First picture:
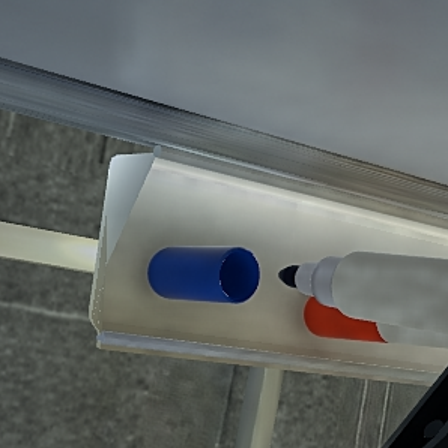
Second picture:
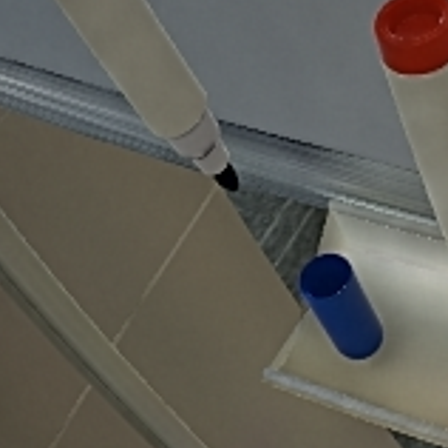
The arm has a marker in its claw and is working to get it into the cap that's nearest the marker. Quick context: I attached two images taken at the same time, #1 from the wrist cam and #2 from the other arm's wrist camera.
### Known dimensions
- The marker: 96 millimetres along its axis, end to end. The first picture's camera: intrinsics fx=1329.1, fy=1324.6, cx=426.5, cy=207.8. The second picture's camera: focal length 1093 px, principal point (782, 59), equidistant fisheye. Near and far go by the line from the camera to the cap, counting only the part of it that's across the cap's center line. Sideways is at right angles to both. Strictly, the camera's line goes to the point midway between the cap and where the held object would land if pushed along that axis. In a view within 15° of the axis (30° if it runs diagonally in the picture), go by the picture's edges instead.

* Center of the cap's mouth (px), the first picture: (239, 275)
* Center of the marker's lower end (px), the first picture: (281, 274)
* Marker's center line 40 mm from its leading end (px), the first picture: (441, 295)
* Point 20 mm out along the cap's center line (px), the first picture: (312, 280)
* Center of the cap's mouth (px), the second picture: (325, 276)
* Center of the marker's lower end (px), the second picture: (235, 189)
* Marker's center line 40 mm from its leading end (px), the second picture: (118, 25)
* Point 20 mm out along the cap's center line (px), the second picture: (286, 211)
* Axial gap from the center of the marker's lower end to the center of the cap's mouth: 22.7 mm
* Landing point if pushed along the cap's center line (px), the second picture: (282, 263)
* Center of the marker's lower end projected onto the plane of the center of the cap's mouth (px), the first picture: (197, 268)
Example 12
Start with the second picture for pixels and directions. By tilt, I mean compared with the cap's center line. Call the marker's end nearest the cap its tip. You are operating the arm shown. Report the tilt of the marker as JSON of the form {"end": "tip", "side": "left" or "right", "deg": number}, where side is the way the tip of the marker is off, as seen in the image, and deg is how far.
{"end": "tip", "side": "right", "deg": 5}
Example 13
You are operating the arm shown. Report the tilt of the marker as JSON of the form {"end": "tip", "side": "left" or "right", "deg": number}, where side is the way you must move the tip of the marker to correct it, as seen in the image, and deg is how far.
{"end": "tip", "side": "left", "deg": 5}
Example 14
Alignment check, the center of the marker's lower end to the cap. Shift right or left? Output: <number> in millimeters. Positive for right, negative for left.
5.7
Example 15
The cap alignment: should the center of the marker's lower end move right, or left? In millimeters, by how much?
Right, 5.7 mm
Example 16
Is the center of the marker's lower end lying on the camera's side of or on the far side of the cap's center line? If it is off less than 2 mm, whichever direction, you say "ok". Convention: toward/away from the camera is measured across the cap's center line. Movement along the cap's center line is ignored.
Far side
